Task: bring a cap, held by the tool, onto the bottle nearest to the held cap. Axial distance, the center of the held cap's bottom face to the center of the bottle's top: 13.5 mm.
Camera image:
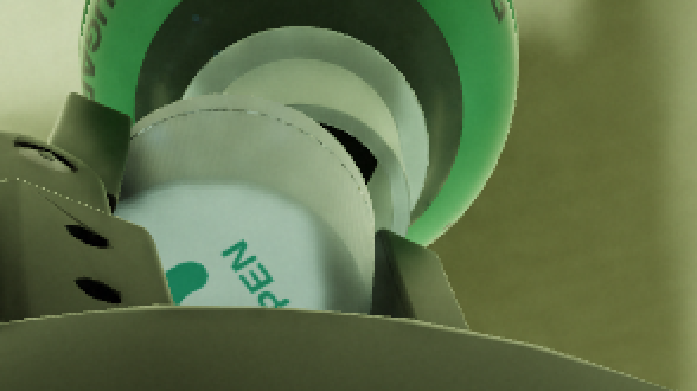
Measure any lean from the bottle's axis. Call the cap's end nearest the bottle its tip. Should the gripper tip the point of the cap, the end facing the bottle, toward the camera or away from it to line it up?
Away from it
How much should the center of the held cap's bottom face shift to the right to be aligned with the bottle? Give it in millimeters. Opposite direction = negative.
7.8
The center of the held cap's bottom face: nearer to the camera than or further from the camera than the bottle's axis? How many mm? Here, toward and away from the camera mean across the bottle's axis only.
Nearer, 2.8 mm
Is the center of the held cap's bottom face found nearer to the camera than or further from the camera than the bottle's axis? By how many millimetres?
Nearer, 2.8 mm
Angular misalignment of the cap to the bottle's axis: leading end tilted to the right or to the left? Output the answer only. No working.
Right
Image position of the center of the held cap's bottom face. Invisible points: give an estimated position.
x=229, y=226
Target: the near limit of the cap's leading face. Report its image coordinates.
x=231, y=92
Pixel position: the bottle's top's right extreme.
x=412, y=212
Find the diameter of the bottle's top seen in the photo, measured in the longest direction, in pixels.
221 px
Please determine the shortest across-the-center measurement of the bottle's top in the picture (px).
206 px
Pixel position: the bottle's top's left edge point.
x=189, y=205
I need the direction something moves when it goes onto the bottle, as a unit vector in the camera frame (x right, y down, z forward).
[0.06, -0.25, 0.97]
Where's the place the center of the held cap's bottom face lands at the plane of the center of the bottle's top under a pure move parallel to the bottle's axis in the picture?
x=233, y=183
